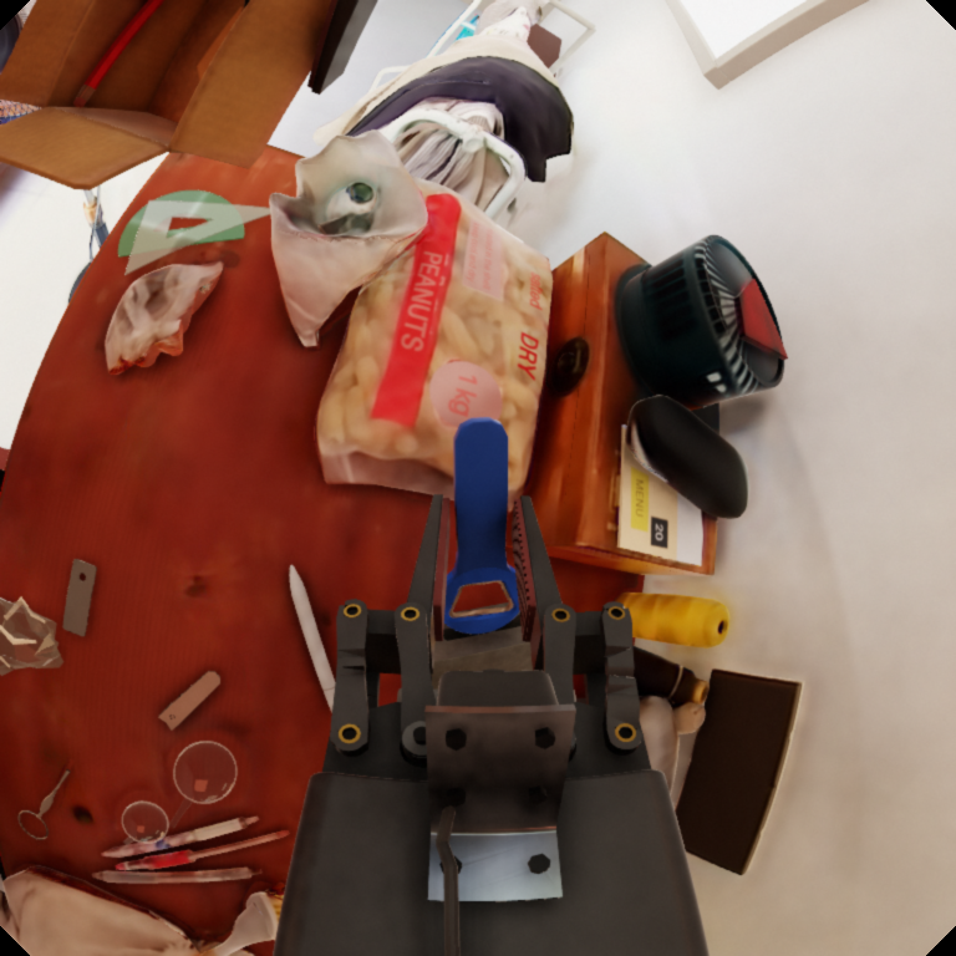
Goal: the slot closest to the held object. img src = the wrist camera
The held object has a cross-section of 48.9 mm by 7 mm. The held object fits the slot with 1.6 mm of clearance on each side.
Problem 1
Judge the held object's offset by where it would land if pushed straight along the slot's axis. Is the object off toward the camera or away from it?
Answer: toward

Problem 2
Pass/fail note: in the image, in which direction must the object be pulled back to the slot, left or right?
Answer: Right

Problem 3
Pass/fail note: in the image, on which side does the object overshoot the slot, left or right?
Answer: Left

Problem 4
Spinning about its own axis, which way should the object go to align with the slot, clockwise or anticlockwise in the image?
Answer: It should go anticlockwise.

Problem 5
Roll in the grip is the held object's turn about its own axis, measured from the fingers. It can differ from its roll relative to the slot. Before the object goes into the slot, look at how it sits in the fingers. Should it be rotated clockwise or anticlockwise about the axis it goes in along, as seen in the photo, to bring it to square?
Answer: It should be rotated clockwise.

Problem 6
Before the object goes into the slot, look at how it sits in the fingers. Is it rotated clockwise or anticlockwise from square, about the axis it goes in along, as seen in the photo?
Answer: It's rotated anticlockwise from square.
